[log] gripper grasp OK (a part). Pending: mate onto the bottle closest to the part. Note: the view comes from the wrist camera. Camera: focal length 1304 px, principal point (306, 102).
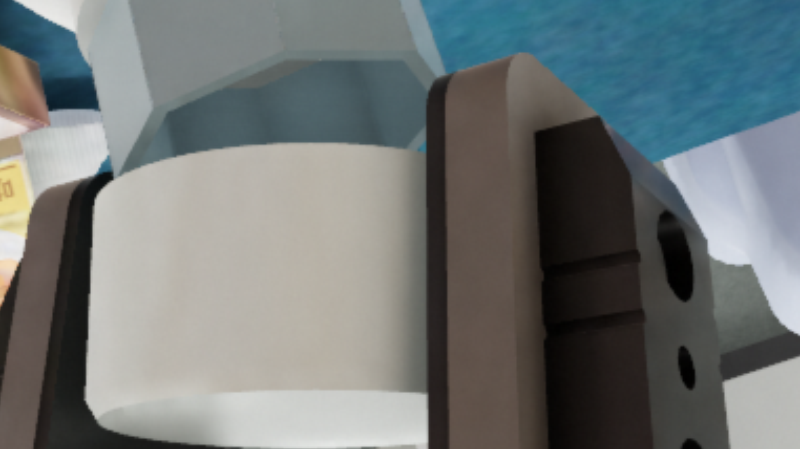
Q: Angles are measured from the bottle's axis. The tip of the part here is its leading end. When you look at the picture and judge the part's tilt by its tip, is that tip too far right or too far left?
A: The tip is too far right.
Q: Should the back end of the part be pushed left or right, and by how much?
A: Right, 15°
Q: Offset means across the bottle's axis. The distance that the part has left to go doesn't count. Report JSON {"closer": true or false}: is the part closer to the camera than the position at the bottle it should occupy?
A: {"closer": false}
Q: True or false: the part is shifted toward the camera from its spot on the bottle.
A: False
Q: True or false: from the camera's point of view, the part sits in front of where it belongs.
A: False
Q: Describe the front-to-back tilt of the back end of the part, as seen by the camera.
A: Leaning away from the camera
